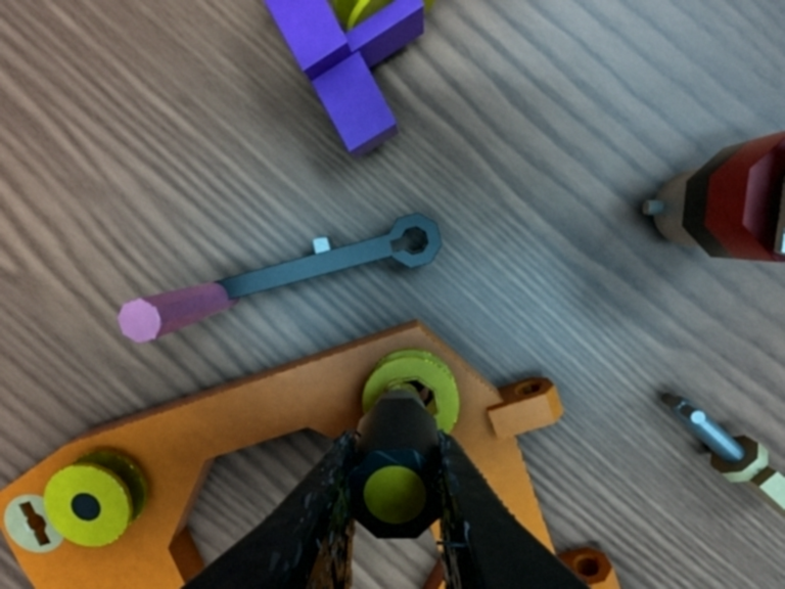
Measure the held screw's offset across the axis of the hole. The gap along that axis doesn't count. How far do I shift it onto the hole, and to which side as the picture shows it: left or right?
4 mm to the right
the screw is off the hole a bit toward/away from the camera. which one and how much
toward, 5 mm
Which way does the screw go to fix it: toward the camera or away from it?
Away from the camera, 5 mm.
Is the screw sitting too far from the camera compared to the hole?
No
